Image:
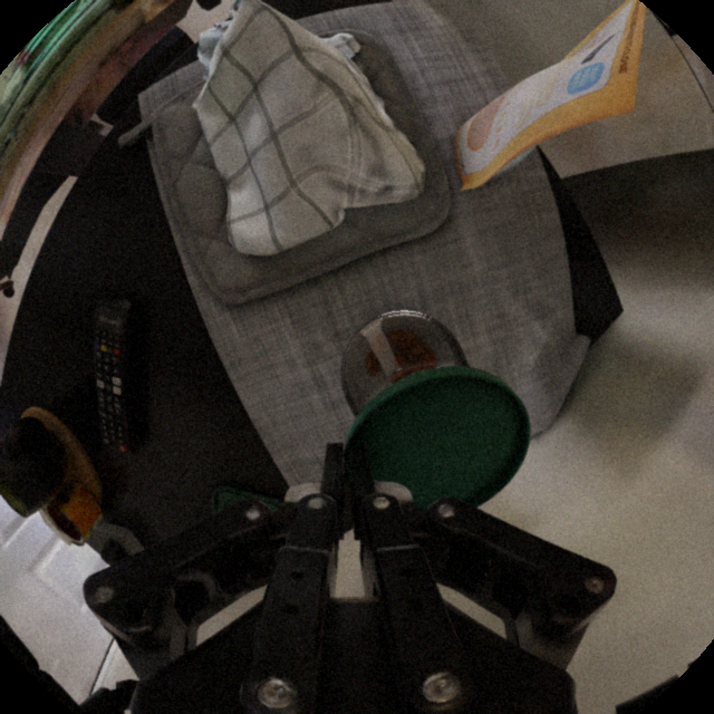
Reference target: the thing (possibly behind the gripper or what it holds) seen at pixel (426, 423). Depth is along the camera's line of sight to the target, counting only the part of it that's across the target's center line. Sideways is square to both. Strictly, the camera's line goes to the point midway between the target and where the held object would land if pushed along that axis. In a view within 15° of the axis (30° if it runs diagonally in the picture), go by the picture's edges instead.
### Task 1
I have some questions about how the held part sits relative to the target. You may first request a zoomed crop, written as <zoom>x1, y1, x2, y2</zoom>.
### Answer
<zoom>300, 260, 620, 580</zoom>
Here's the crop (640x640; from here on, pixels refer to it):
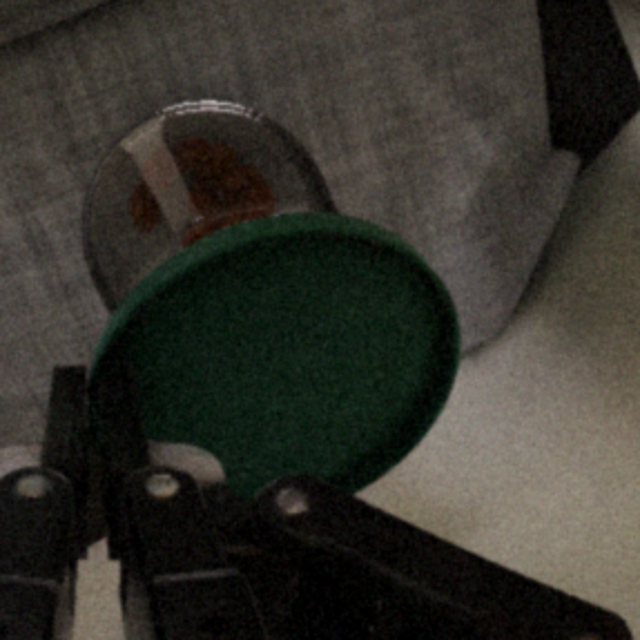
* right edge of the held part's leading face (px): (447, 302)
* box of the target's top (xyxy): [122, 202, 373, 427]
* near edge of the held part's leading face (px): (208, 232)
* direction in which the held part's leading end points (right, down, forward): [-0.03, -0.39, 0.92]
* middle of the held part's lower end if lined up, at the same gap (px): (278, 382)
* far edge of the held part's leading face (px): (323, 483)

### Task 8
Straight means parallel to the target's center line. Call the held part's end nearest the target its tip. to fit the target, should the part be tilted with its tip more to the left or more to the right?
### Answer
left
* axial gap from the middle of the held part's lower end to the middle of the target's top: 26.1 mm

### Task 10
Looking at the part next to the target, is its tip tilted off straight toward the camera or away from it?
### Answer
Its tip is tilted off toward the camera.
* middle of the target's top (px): (253, 326)
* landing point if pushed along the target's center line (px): (253, 326)
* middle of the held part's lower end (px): (278, 382)
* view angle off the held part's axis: 43.6°
